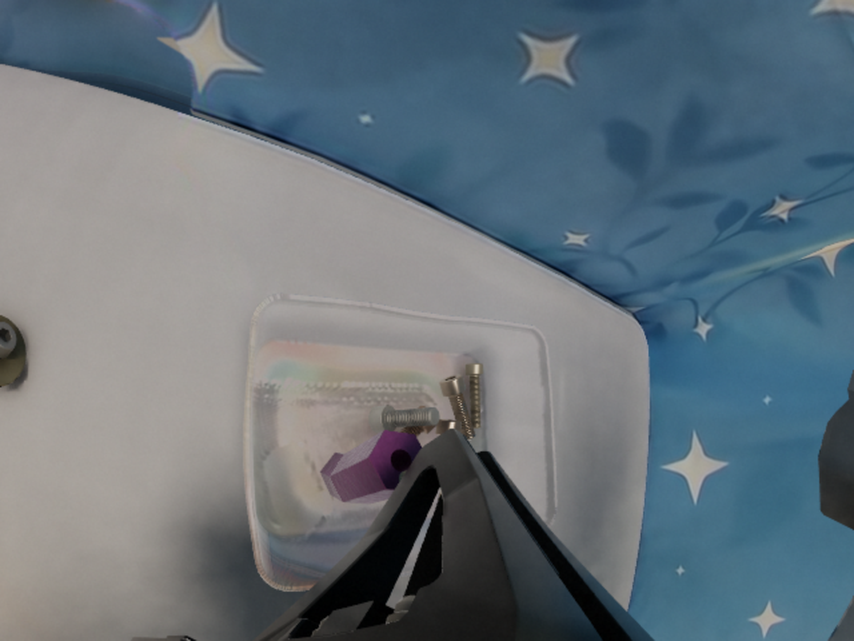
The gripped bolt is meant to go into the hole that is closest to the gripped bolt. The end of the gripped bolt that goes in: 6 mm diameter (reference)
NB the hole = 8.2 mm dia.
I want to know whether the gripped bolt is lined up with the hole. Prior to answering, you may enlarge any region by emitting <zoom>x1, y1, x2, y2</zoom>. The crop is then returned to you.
<zoom>330, 390, 470, 530</zoom>
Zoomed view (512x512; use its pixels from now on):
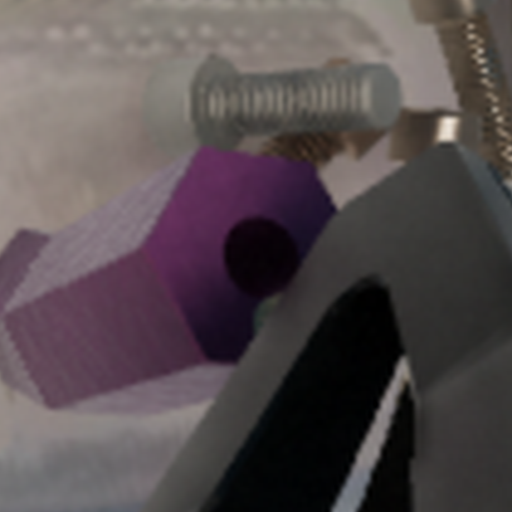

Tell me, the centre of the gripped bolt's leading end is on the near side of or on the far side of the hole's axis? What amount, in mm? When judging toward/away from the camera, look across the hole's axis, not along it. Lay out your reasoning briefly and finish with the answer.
Leading end at (274, 328), hole at (262, 257)
Gap along the axis ≈ 2.6 mm
Pushed straight in, it lands at (261, 333)
Its miss has a component of 29.6 px to the near side
Scale that way ≈ 9.13 px/mm
Offset = 29.6 / 9.13 = 3.2 mm
So: Near side, 3.2 mm

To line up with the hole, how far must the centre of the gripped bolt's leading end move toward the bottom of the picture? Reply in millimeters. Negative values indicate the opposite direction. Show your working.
Leading end at (274, 328), hole at (262, 257)
Gap along the axis ≈ 2.6 mm
Pushed straight in, it lands at (261, 333)
Its miss has a component of 70.3 px toward the bottom of the picture
Scale that way ≈ 10.53 px/mm
Offset = 70.3 / 10.53 = 6.7 mm
So: -6.7

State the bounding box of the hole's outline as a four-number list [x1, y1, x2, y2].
[223, 216, 299, 300]

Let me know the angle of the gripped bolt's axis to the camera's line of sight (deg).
39°
